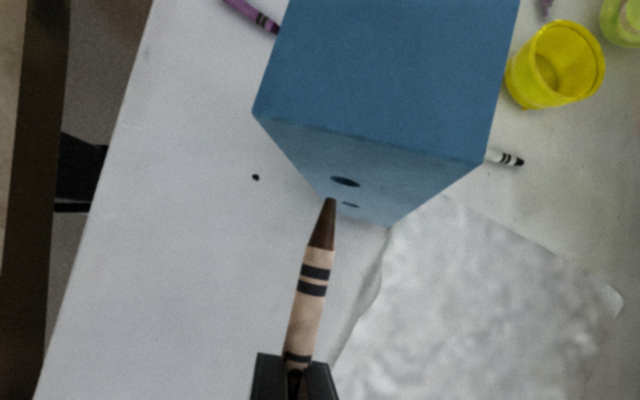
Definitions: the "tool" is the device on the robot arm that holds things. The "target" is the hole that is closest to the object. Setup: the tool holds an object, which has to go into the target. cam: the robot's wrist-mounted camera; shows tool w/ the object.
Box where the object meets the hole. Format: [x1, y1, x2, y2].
[230, 130, 420, 320]
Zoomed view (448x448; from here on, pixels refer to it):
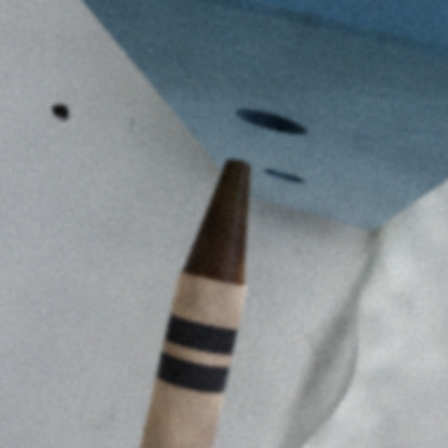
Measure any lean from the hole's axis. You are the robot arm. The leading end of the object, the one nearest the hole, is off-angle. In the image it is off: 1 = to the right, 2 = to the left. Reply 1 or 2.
2
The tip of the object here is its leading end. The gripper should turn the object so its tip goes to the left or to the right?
So the tip goes to the right.
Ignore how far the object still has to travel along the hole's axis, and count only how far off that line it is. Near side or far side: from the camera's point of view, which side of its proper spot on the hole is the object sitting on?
Near side
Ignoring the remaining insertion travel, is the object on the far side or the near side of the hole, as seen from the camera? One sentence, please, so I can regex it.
It is on the near side.
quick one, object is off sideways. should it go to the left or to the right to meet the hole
to the right
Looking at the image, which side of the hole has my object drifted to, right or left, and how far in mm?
Left, 2.4 mm
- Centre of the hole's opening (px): (271, 122)
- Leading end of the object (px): (239, 161)
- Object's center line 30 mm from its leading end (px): (180, 426)
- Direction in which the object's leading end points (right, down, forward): [0.22, -0.97, 0.13]
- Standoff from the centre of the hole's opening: 7.1 mm
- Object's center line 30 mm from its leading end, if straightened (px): (162, 420)
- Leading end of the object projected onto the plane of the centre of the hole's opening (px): (256, 103)
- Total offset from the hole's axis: 8.4 mm
